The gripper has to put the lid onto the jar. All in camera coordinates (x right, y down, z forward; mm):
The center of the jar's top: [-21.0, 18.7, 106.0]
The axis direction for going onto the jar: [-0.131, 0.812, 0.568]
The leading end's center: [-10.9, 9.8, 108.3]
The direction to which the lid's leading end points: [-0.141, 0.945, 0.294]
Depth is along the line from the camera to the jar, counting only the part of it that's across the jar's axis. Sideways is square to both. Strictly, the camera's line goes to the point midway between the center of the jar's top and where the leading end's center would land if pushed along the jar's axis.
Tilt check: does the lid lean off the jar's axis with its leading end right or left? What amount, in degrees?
left, 2°
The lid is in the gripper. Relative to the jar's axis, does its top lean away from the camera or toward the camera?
away
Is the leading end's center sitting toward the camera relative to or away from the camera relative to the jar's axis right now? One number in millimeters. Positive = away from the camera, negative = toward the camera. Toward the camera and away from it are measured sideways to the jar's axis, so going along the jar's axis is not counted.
6.2
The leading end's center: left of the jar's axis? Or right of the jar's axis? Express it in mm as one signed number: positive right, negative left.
9.7
